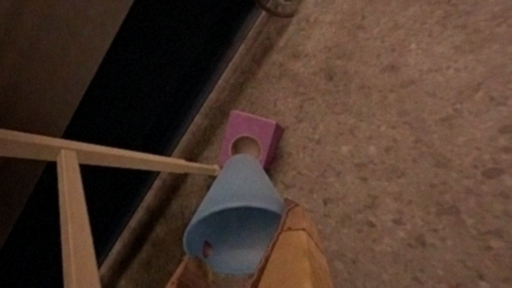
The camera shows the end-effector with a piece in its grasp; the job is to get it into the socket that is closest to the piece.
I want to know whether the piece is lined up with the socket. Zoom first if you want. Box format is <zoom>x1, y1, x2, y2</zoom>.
<zoom>140, 108, 320, 288</zoom>
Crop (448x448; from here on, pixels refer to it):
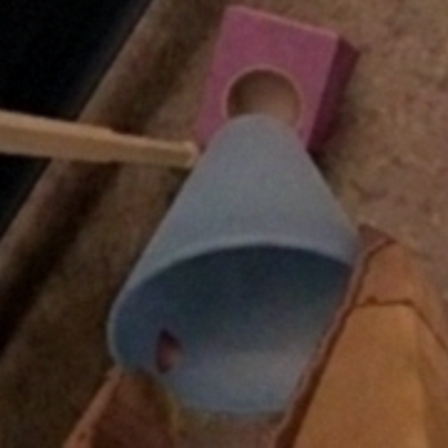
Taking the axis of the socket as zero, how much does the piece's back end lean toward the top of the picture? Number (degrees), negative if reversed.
-17.3
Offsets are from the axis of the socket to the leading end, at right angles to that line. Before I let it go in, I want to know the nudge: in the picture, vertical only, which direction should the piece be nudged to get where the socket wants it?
Down
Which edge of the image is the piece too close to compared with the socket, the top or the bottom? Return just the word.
top
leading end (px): x=255, y=149
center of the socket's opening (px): x=263, y=106
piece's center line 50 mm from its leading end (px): x=255, y=230
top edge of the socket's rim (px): x=262, y=68
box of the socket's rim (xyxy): [225, 68, 301, 142]
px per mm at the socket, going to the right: 1.2
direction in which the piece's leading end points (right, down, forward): [-0.07, -0.48, 0.87]
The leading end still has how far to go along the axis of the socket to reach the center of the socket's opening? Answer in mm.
Can't tell exactly from this far: roughly 115 to 152 mm. A closer look would settle it.
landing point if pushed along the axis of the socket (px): x=281, y=88
